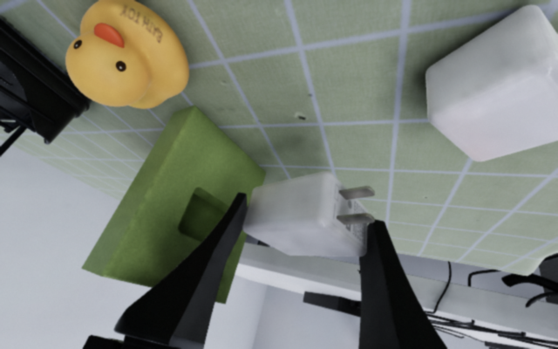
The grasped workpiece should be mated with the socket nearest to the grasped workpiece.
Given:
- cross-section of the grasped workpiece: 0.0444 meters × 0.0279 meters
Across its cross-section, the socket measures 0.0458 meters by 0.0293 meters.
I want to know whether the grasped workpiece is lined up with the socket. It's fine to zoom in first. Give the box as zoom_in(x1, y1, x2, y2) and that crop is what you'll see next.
zoom_in(160, 49, 460, 349)
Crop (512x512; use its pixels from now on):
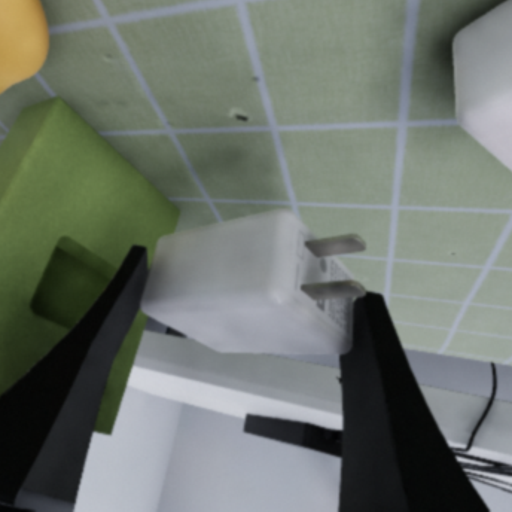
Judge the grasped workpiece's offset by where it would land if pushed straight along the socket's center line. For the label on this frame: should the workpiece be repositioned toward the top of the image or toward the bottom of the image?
Bottom
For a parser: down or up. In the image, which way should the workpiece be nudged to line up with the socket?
down
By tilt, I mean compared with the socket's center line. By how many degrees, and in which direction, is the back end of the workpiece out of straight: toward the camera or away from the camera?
7°, toward the camera
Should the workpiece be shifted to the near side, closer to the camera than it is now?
Yes
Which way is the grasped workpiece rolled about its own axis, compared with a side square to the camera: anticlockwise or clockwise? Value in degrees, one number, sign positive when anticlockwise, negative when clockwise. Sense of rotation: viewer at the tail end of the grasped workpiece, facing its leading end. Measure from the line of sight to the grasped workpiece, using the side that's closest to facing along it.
-26
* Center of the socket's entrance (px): (91, 294)
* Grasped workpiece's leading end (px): (187, 296)
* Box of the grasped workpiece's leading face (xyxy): [134, 236, 228, 351]
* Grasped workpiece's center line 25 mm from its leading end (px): (244, 291)
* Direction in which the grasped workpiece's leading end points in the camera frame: [-0.75, 0.19, 0.63]
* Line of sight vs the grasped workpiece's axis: 47°
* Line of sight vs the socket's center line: 41°
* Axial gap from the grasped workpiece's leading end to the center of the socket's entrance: 36.1 mm
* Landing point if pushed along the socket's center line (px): (116, 292)
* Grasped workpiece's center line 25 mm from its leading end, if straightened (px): (249, 299)
